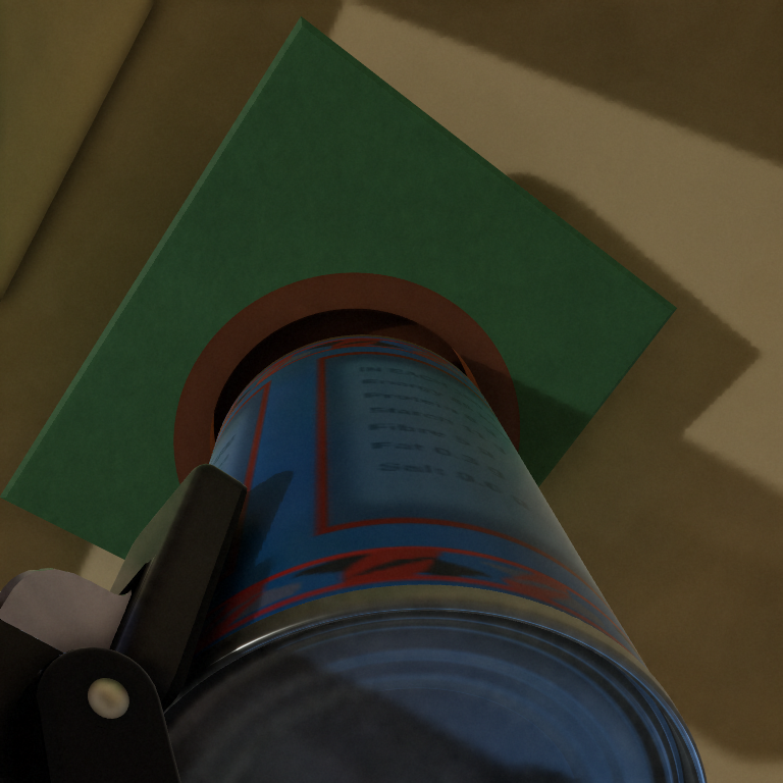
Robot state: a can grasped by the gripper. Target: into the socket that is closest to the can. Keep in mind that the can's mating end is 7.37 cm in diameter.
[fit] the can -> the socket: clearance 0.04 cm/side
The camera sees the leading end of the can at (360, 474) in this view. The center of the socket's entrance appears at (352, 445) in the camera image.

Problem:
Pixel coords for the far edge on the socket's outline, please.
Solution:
(384, 563)

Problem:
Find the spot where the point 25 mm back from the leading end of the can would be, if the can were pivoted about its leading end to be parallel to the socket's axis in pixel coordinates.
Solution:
(373, 519)

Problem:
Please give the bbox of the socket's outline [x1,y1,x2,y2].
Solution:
[209, 309, 487, 569]

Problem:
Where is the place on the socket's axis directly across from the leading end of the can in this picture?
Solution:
(357, 463)

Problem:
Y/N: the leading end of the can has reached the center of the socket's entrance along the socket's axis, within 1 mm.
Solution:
No

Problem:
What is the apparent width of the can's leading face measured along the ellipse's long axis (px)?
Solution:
289

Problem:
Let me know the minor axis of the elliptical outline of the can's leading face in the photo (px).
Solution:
263

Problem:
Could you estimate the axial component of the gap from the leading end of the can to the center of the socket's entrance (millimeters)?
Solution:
12

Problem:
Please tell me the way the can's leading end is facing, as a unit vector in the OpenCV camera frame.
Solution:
[-0.08, -0.32, 0.94]

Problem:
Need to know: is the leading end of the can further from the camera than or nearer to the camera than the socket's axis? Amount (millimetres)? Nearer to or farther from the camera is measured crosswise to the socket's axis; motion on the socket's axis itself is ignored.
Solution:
3 mm further

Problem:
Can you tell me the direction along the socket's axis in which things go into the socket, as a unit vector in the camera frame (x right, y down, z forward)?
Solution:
[-0.15, -0.30, 0.94]

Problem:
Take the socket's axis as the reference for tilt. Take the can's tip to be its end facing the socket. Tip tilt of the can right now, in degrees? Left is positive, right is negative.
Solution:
-4°

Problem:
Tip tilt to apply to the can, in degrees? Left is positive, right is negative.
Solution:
+4°

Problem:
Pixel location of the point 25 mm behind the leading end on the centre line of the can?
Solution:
(366, 521)

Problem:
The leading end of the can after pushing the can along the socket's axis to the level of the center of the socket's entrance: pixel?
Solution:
(355, 455)

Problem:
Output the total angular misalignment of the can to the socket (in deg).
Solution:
4
